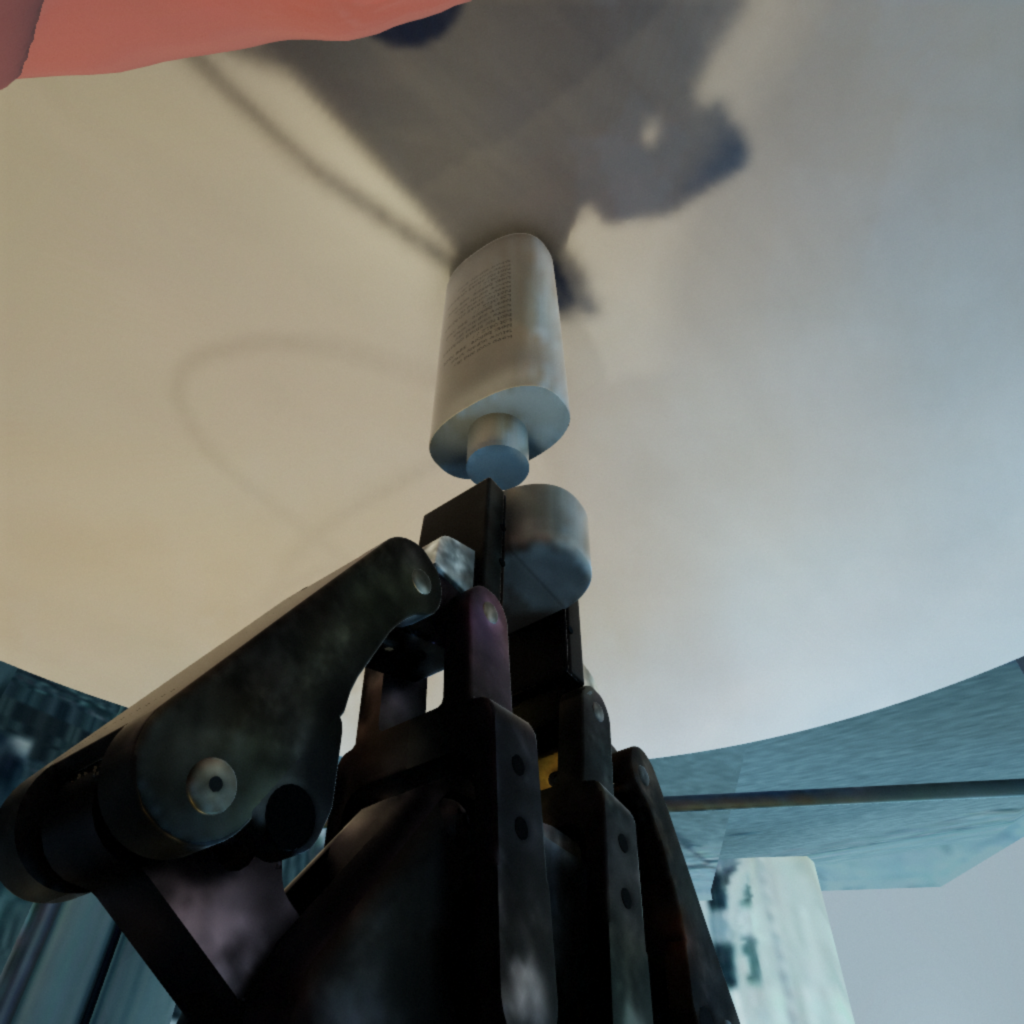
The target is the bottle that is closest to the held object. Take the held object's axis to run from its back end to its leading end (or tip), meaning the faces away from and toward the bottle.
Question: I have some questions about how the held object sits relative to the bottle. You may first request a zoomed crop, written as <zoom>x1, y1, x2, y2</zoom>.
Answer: <zoom>370, 410, 660, 700</zoom>
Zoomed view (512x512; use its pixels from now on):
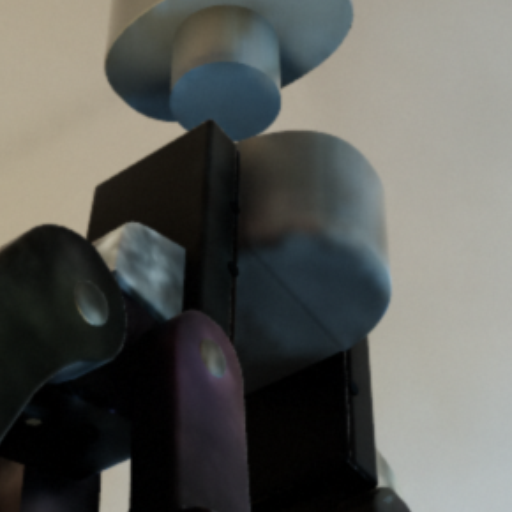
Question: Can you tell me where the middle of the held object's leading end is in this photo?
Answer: (238,226)
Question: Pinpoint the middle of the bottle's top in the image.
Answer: (225,103)
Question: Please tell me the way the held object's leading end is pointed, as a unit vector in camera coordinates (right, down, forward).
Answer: [0.04, -0.64, 0.77]
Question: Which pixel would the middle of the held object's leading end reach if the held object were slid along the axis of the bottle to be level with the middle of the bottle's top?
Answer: (237,112)
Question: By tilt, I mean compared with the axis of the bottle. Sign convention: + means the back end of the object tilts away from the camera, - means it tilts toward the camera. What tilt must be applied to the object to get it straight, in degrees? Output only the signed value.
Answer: +8
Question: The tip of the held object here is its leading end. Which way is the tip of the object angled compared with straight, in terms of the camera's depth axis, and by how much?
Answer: Away from the camera, 8°
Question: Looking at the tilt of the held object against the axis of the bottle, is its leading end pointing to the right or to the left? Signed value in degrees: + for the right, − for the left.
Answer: +3
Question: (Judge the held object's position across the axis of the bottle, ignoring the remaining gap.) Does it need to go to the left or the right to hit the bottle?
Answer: left
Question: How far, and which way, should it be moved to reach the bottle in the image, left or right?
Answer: 1.9 mm left
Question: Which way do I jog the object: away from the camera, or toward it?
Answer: toward
